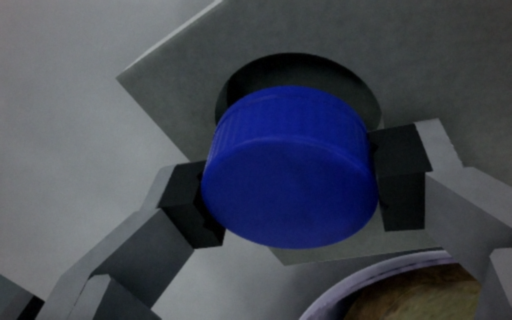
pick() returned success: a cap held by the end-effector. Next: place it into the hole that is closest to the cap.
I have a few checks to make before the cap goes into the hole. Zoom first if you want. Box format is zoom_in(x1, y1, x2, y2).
zoom_in(170, 0, 450, 280)
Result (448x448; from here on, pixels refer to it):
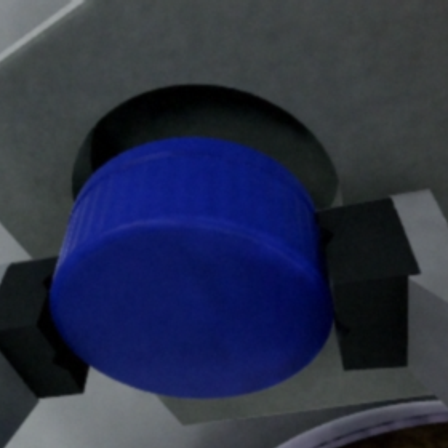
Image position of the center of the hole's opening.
[198, 212]
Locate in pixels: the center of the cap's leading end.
[191, 243]
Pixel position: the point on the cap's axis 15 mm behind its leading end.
[186, 312]
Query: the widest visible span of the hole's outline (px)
272 px
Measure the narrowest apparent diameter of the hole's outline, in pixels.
218 px
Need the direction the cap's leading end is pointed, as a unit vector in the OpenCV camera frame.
[0.13, -0.69, 0.72]
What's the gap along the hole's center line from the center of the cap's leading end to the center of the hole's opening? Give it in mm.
4.8 mm
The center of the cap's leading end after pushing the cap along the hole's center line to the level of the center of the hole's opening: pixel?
[196, 225]
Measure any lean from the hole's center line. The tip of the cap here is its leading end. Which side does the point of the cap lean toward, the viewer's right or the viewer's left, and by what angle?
The viewer's left, 7°
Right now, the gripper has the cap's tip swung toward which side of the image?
Left
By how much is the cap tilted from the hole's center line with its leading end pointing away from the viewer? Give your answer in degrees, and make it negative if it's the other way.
-1
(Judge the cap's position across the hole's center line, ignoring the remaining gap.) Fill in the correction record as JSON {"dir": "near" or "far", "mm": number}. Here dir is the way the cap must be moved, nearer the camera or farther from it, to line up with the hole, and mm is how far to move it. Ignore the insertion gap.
{"dir": "near", "mm": 2.8}
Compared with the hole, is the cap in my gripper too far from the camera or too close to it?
It's too far from the camera.
